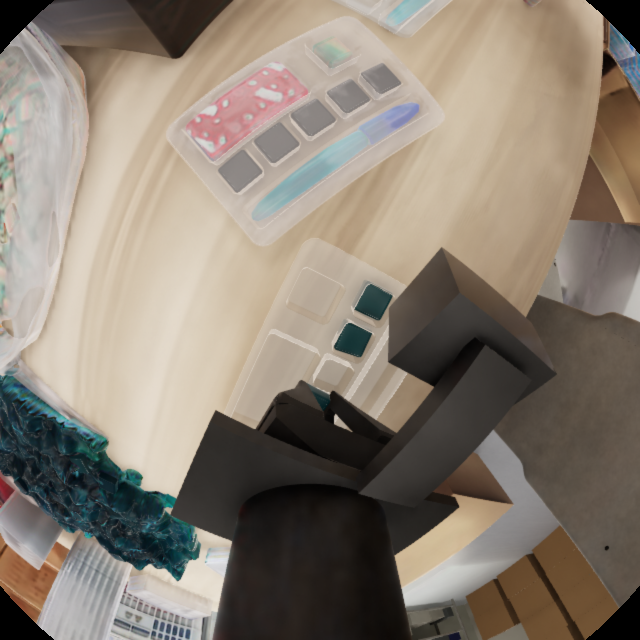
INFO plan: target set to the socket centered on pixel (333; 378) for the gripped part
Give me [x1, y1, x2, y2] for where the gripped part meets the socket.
[220, 310, 370, 460]
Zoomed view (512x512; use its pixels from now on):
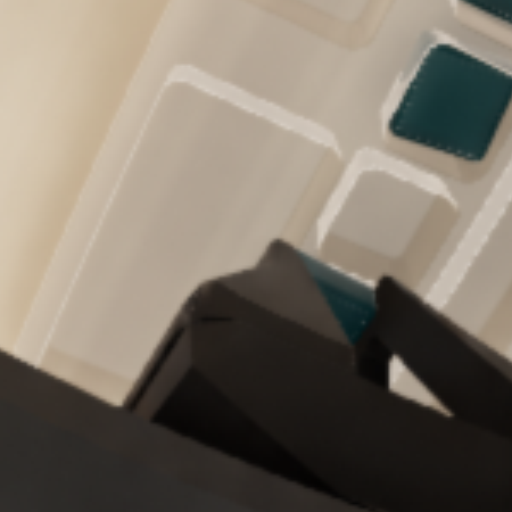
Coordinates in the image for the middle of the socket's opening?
[387, 233]
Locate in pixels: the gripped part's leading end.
[308, 301]
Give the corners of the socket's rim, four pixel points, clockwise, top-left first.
[365, 162], [465, 206], [408, 298], [310, 258]
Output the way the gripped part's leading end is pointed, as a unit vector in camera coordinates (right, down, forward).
[0.00, -0.29, 0.96]
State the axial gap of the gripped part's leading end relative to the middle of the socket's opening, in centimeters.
0.36
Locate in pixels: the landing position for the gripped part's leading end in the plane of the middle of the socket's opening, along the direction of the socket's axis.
[307, 292]
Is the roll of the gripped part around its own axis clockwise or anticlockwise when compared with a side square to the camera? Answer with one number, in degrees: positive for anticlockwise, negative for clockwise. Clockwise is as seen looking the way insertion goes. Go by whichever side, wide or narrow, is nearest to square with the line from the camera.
-27
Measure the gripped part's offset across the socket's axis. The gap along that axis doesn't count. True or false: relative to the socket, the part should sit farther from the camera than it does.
False
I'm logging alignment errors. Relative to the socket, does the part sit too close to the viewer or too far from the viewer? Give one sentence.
It sits too far from the viewer.
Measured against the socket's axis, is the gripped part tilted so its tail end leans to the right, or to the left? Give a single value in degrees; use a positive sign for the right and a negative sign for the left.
-5
